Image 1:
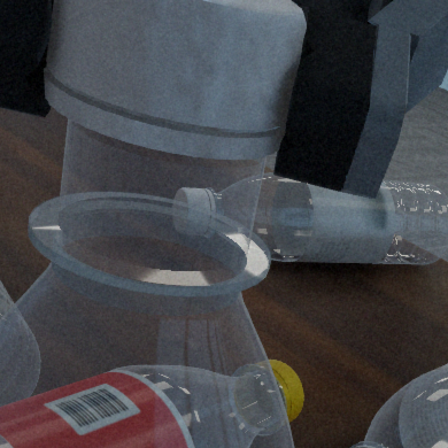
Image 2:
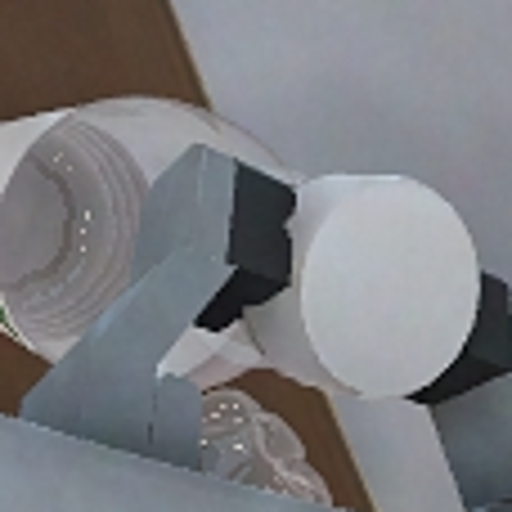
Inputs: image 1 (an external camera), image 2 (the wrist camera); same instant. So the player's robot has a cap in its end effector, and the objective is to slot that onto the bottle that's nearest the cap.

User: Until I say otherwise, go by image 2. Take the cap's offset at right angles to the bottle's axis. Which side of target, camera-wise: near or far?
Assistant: Far.
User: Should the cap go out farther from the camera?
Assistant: No
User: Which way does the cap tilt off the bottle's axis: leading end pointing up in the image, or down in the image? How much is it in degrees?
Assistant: Down, 1°
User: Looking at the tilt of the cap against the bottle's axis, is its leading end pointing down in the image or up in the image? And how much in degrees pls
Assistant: Down, 1°
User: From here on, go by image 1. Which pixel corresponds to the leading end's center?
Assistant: (168,117)
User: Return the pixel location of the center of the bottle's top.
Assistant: (156,231)
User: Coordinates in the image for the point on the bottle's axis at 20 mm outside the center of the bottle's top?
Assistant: (177,93)
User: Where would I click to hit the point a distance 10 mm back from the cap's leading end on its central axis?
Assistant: (180,43)
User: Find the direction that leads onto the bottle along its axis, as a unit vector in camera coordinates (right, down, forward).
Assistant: [-0.27, 0.87, 0.41]
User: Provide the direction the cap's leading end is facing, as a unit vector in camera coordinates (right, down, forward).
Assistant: [-0.28, 0.87, 0.42]
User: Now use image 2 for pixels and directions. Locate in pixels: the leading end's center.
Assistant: (326,280)
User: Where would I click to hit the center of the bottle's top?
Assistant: (270,268)
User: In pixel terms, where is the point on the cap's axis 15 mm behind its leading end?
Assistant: (382,288)
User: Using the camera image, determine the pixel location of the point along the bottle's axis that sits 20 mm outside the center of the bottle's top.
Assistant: (334,278)
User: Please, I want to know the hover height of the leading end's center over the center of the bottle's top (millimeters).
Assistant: 16.5 mm
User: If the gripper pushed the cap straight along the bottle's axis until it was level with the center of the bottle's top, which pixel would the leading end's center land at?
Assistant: (273,271)
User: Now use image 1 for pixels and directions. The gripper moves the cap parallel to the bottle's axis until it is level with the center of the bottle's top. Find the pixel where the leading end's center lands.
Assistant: (151,229)
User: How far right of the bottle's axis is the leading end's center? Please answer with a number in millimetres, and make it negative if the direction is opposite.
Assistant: -0.7
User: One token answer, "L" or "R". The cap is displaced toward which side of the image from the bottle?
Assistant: L
